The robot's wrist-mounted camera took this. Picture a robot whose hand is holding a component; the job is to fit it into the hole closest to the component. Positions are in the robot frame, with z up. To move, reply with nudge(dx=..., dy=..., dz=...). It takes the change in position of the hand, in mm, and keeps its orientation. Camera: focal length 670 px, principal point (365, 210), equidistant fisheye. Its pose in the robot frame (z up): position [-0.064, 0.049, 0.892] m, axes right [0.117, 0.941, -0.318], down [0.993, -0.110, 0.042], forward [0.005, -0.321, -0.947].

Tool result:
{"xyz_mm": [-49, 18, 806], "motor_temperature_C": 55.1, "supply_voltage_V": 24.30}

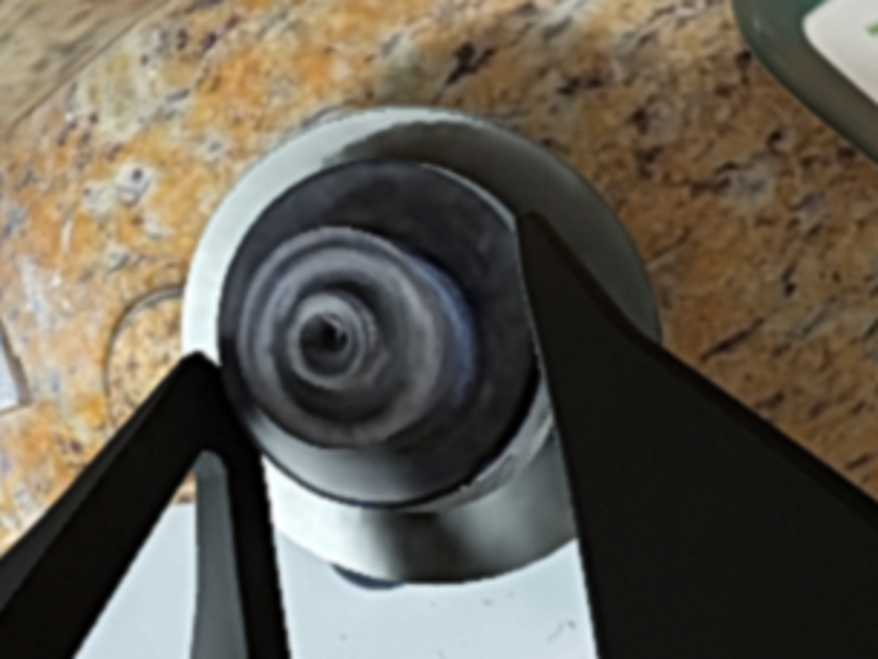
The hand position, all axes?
[-49, 18, 806]
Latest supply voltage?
24.30 V
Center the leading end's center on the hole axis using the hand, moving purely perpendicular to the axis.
nudge(dx=7, dy=-1, dz=0)
